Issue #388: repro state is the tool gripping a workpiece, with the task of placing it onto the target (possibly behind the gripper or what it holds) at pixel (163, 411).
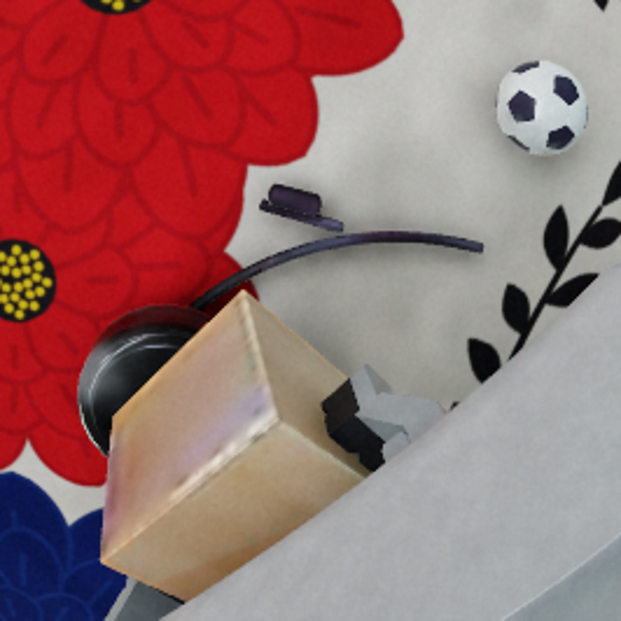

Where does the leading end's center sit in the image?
(243, 407)

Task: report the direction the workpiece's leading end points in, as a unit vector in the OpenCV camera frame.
[-0.13, -0.48, 0.87]

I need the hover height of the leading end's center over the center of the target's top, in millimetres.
11.7

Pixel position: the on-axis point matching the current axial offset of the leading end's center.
(161, 429)

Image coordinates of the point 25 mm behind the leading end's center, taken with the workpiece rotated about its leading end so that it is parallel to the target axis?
(251, 451)

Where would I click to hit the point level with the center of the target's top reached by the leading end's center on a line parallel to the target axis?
(241, 390)

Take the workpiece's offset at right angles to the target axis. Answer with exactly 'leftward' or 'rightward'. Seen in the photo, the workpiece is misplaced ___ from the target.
rightward

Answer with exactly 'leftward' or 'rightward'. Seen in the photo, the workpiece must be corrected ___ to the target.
leftward

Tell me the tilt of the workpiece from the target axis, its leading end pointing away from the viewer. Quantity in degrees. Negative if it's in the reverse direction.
-8

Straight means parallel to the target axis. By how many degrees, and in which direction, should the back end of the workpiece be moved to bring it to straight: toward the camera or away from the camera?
8°, toward the camera

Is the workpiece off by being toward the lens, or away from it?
Toward the lens, 7.3 mm.

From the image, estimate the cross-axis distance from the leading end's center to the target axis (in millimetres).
27.4
